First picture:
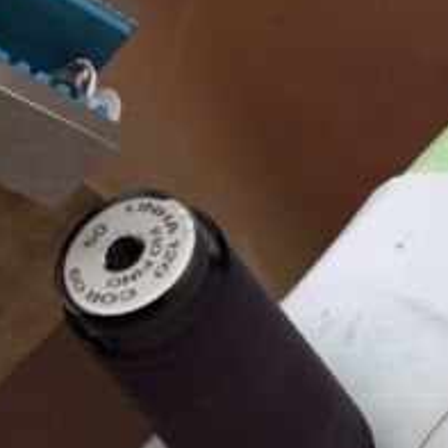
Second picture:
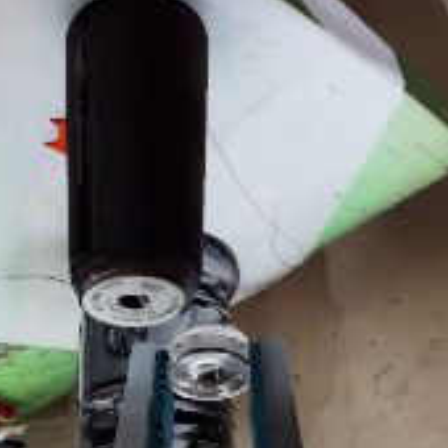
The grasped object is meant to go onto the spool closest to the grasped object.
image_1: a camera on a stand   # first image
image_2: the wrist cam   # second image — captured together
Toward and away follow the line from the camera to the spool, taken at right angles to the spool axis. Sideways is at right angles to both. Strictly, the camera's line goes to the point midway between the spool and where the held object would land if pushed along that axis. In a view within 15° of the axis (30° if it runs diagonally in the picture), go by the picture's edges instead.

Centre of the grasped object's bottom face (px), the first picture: [81, 132]
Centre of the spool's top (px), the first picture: [122, 250]
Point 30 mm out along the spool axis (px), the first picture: [44, 156]
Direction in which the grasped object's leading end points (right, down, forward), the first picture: [0.68, 0.53, 0.51]
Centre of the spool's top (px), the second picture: [135, 301]
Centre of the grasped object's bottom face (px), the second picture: [207, 346]
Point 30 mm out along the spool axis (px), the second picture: [135, 403]
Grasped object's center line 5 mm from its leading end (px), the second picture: [208, 362]
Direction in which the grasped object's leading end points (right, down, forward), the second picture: [0.02, -0.84, 0.54]
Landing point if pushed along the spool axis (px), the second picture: [205, 290]
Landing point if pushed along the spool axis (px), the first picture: [118, 181]
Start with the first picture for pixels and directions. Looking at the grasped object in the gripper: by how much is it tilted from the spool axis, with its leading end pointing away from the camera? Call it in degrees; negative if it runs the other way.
-7.1
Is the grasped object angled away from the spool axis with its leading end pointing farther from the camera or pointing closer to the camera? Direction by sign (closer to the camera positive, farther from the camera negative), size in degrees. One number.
7.1
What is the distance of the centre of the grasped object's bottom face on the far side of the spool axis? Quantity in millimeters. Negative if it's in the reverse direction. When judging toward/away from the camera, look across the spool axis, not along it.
18.0
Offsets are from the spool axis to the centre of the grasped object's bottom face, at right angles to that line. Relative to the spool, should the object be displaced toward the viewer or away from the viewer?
Toward the viewer
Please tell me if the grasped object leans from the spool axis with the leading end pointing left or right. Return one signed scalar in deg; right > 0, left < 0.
9.6
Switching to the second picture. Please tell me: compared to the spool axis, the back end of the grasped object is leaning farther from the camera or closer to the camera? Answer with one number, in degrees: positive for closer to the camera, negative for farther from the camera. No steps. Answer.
11.9
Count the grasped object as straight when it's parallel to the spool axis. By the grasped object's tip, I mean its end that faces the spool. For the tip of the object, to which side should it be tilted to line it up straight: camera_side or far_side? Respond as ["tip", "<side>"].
["tip", "camera_side"]
